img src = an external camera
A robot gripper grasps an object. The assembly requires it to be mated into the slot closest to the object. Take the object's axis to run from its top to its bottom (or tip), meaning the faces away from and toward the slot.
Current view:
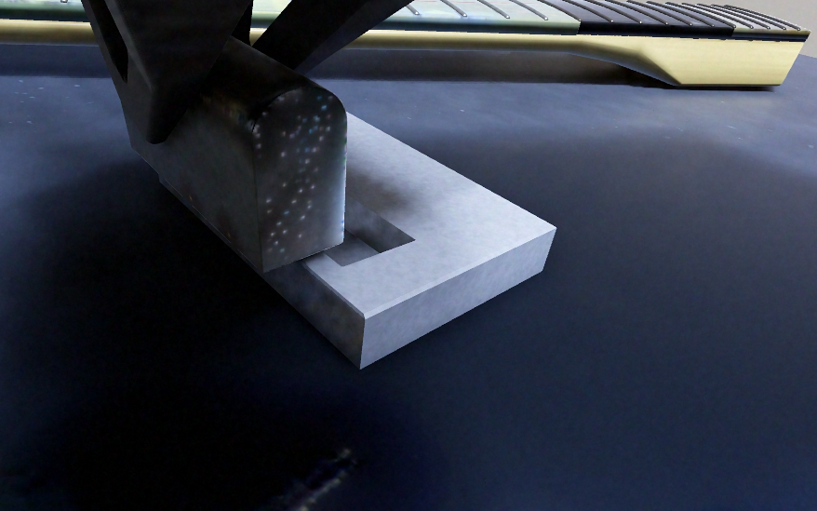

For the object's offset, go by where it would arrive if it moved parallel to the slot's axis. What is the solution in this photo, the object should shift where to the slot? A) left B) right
B
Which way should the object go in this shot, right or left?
It should go right.
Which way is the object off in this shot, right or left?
It's off to the left.
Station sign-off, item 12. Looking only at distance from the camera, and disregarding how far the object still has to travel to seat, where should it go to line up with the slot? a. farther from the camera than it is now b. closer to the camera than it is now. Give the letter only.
a
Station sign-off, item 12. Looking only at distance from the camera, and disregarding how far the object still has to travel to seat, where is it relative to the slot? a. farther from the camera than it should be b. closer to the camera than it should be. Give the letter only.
b
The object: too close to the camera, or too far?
Too close
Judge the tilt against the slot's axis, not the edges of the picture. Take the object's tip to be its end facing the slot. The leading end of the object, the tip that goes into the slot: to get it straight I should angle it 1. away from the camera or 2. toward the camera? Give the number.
2
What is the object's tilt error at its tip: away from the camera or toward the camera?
The tip is off by 3° away from the camera.
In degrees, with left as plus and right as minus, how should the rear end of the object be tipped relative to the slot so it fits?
-2°
